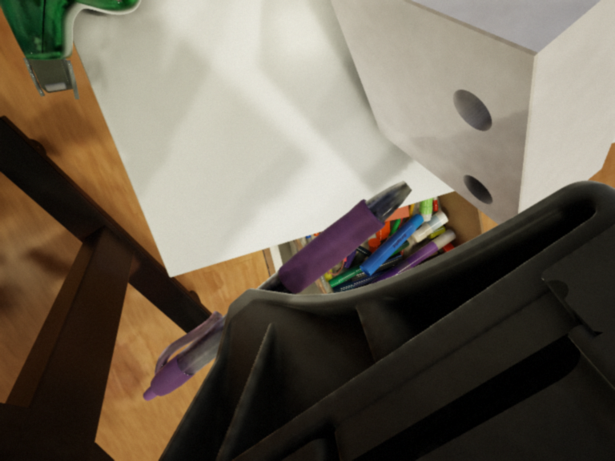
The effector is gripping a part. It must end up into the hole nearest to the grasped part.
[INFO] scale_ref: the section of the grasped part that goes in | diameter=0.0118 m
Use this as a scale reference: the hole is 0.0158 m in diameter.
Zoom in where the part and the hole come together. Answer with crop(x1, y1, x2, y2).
crop(300, 40, 580, 320)
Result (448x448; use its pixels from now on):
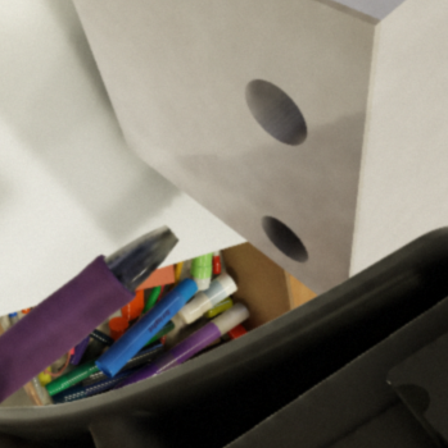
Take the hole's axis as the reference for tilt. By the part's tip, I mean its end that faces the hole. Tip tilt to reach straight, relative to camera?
17° away from the camera.
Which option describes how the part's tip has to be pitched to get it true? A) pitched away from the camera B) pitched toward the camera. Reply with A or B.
A
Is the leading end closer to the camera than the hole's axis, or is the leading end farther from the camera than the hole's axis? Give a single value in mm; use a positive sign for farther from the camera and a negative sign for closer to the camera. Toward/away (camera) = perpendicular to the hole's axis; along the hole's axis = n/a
3
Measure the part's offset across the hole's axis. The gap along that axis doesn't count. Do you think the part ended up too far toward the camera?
No
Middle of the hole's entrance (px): [274, 113]
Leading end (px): [172, 231]
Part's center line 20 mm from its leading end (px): [96, 293]
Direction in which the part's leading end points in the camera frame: [0.72, -0.61, -0.32]
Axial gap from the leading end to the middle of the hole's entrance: 29 mm
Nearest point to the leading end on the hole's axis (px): [159, 210]
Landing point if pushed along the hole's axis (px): [285, 137]
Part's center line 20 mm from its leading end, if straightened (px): [95, 296]
